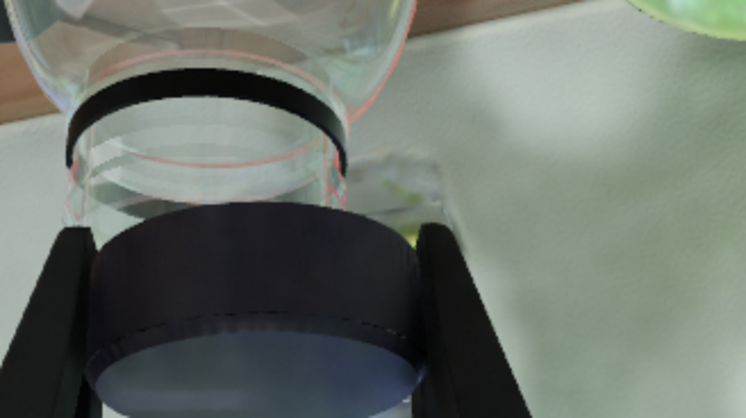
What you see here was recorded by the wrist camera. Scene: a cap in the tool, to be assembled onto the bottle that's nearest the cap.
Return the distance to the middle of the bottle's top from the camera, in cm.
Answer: 15.3 cm
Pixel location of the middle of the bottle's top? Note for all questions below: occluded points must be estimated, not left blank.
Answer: [205, 253]
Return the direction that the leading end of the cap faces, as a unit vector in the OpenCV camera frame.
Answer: [-0.05, -0.88, 0.48]
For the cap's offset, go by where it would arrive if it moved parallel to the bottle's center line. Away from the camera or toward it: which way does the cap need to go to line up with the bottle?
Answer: away
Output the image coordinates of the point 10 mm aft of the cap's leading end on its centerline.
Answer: [258, 356]
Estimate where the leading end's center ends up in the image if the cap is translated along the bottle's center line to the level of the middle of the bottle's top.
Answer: [258, 204]
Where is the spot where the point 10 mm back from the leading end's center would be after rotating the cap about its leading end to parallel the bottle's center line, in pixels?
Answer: [256, 356]
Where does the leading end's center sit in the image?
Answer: [257, 276]
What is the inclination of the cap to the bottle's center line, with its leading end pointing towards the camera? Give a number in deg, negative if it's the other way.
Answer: -1
